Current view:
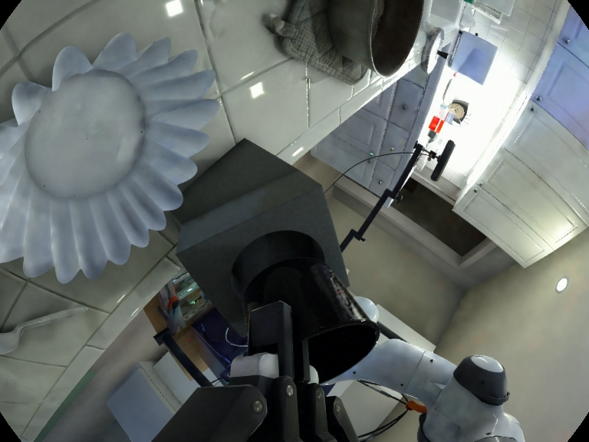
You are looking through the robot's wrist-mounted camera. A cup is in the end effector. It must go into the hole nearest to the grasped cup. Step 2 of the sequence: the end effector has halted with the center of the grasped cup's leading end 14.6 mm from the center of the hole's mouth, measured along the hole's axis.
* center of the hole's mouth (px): [280, 274]
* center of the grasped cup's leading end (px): [289, 293]
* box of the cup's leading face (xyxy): [242, 255, 331, 322]
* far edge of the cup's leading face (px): [300, 316]
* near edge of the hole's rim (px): [262, 235]
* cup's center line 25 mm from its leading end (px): [300, 319]
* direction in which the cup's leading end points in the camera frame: [-0.32, -0.48, 0.81]
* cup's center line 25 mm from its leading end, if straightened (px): [300, 317]
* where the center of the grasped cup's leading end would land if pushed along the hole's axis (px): [283, 281]
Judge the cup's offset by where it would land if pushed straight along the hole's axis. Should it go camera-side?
Yes.
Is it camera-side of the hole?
No.
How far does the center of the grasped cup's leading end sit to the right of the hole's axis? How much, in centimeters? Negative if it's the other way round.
+0.04
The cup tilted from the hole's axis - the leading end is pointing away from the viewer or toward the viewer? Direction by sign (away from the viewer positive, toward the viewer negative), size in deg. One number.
-5
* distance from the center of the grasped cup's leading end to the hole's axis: 0.79 cm
